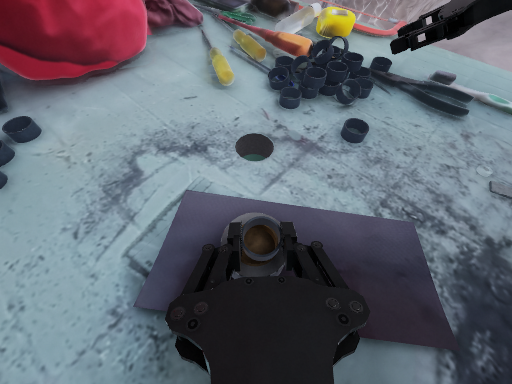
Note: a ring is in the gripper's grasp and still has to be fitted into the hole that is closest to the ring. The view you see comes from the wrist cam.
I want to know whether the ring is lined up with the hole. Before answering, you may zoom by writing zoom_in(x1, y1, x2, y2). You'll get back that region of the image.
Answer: zoom_in(210, 190, 310, 290)
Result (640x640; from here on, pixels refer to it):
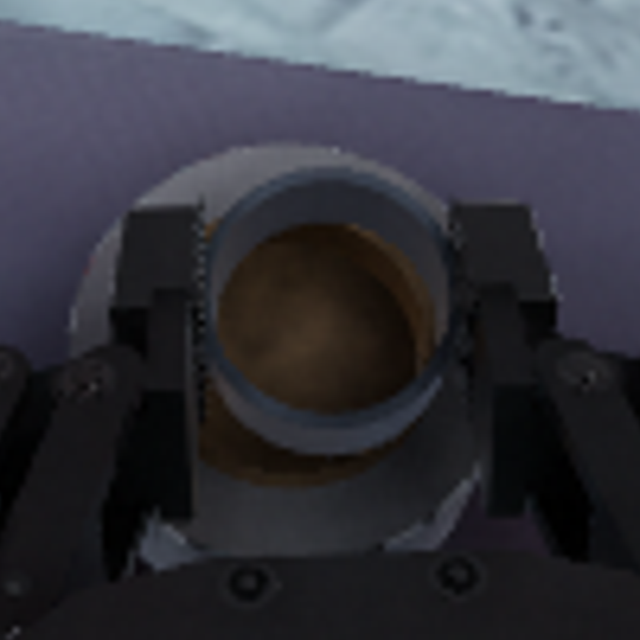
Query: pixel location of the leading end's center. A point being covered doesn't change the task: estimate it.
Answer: (326, 327)
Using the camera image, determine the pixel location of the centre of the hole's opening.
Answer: (290, 337)
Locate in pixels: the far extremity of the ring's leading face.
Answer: (337, 209)
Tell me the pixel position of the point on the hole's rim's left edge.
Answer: (155, 322)
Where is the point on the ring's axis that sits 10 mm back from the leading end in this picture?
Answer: (328, 303)
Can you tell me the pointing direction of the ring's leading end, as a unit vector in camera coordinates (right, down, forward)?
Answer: [-0.01, 0.46, 0.89]
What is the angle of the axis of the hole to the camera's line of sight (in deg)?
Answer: 21.4 deg
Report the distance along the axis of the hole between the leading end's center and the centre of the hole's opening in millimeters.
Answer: 4 mm
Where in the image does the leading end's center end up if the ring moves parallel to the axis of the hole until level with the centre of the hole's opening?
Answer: (324, 339)
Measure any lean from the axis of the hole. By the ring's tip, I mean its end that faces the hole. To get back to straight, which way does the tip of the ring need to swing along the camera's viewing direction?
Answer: Toward the camera
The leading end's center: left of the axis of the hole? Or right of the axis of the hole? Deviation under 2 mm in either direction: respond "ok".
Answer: right
